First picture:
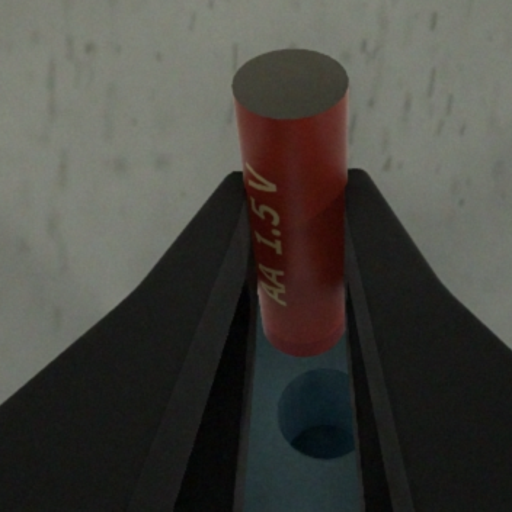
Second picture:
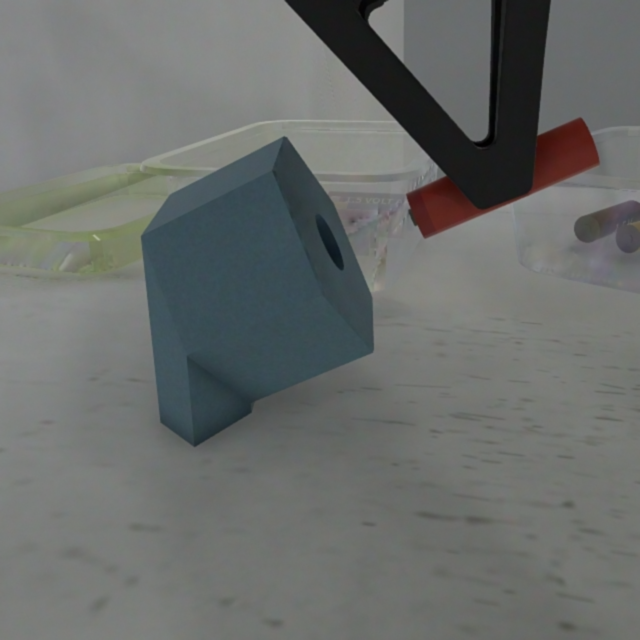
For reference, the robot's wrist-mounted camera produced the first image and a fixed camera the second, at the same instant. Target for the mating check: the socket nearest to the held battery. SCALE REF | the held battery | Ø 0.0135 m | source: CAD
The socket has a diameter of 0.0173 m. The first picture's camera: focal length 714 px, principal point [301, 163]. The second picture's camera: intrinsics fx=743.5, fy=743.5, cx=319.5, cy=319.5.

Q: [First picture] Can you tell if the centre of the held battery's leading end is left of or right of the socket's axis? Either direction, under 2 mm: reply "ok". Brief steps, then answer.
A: Leading end at [304, 324], socket at [324, 411]
Gap along the axis ≈ 22.8 mm
Pushed straight in, it lands at [307, 391]
Its miss has a component of 16.3 px left
Scale that way ≈ 5.45 px/mm
Offset = 16.3 / 5.45 = 3.0 mm
Final answer: left
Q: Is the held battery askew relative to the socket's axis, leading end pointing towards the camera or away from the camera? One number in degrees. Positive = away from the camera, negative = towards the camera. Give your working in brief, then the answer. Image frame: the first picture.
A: Leading end at [304, 324]
30 mm back along its center line: [296, 197]
If it were straight, that would be at [298, 201]
The difference has a component of 3.8 px away from the camera
At about 5.5 px/mm, that's 3.8 / 5.5 = 0.7 mm
Its tail end leans asin(0.7 / 30) = 1° that way, so its leading end points towards the camera
Final answer: -1
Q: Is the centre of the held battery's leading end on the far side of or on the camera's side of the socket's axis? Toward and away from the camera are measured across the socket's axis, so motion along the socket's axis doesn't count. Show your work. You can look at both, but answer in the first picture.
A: The first picture: leading end at [304, 324], socket at [324, 411]
The second picture: leading end at [411, 218], socket at [329, 241]
Let g be the gap along the axis, d the offset away from the first picture's camera, and s the offset to the right in the first picture
s ≈ -3.0 mm
In the first picture it looks 13.5 mm out along the axis: 0.44 g + 0.9 d + 0.02 s = 13.5
In the second picture it looks 23.1 mm out along the axis: 0.98 g + 0.03 d - 0.2 s = 23.1
Solving: g = 22.8 mm, d = 3.9 mm
Final answer: far side
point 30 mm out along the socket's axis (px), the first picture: [323, 320]
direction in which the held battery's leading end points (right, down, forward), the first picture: [0.04, 0.73, 0.69]
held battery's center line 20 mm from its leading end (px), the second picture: [481, 188]
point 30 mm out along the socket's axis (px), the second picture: [430, 195]
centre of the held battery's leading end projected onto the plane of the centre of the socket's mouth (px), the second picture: [337, 251]
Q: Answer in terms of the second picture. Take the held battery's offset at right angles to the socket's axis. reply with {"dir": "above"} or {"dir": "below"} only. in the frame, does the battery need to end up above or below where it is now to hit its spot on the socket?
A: {"dir": "above"}
